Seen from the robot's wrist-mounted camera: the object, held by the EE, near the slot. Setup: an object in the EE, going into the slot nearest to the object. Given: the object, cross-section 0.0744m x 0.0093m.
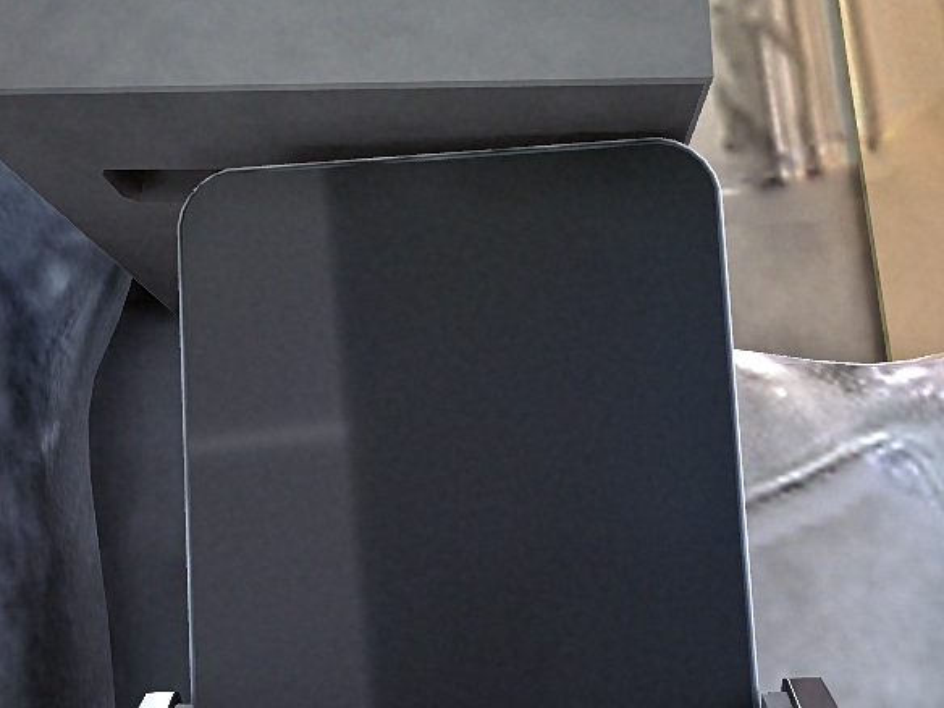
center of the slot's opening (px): x=342, y=185
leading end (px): x=440, y=159
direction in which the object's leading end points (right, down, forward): [-0.05, -1.00, 0.07]
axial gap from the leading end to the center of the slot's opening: 4 mm
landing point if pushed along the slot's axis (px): x=442, y=134

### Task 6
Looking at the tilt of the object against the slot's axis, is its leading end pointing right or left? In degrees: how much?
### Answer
6° left

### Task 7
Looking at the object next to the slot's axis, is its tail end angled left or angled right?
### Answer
right

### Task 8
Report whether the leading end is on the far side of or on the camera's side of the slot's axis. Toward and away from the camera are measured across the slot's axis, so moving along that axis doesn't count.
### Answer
camera's side

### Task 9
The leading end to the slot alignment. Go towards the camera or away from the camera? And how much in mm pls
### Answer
19 mm away

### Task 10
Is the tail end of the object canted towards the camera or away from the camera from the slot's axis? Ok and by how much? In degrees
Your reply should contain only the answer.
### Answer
14° away

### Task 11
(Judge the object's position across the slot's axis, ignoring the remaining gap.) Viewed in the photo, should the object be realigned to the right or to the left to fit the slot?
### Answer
Left

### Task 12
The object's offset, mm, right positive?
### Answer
14 mm

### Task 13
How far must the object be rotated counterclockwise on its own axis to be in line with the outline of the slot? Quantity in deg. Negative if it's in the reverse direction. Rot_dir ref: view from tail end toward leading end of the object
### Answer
0
